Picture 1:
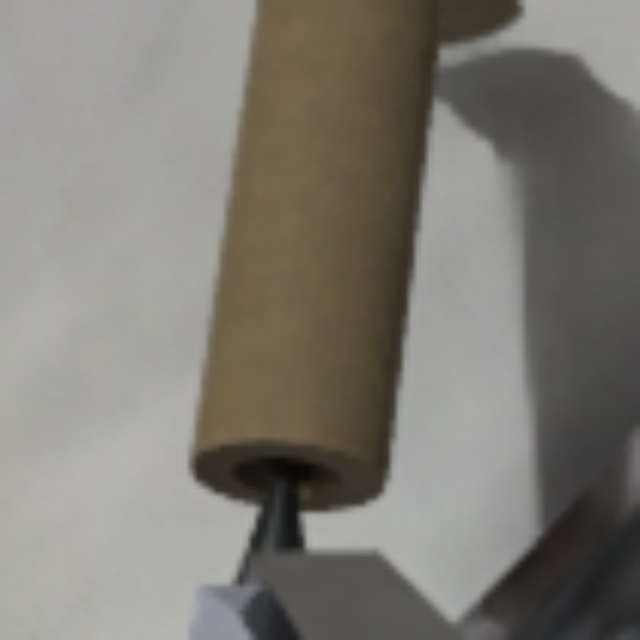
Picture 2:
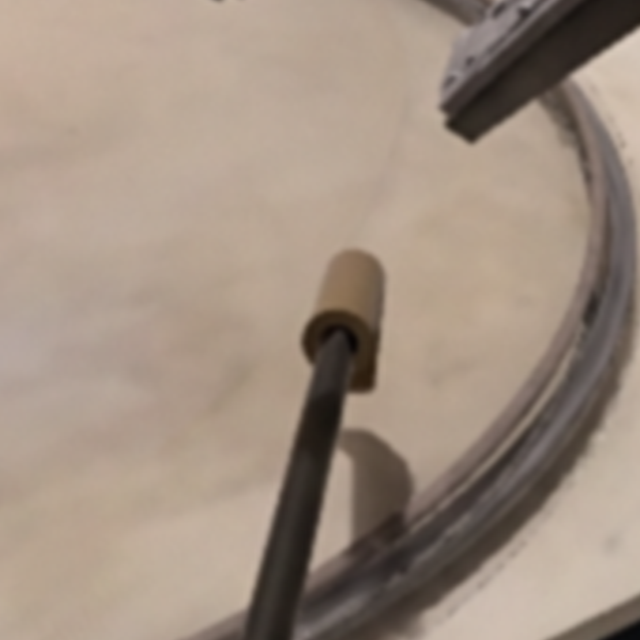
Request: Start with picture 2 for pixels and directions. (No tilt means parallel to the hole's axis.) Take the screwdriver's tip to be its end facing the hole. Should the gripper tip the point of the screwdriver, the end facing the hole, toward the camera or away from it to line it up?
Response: Away from it

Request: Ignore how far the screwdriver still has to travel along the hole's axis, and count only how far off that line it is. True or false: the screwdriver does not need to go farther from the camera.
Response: False

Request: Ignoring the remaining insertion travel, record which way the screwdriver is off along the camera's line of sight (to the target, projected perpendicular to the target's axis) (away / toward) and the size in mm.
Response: Toward, 2.0 mm
